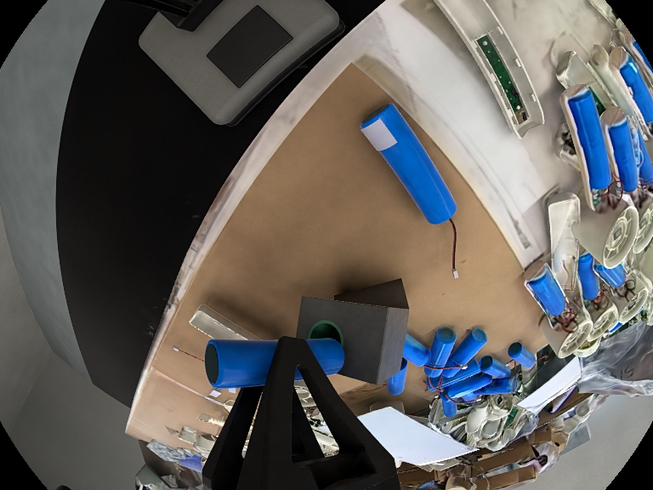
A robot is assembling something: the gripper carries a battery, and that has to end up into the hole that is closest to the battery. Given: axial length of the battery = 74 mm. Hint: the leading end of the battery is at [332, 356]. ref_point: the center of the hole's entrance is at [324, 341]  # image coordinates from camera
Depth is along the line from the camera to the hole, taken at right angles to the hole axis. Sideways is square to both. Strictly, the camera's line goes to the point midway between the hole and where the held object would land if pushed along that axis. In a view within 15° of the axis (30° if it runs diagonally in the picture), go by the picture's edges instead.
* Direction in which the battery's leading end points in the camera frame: [0.72, 0.21, 0.67]
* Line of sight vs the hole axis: 35°
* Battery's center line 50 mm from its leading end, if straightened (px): [271, 365]
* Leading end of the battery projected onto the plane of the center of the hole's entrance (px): [333, 355]
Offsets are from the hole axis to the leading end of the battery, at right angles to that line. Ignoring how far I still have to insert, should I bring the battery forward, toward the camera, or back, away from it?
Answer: I should bring it back.
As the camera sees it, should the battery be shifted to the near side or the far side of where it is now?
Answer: the far side
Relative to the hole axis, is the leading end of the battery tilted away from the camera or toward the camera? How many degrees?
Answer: Toward, 11°
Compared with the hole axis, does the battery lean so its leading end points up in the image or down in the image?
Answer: Down
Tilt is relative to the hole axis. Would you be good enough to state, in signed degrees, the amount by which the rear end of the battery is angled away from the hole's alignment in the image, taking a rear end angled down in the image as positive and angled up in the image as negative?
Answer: -2°
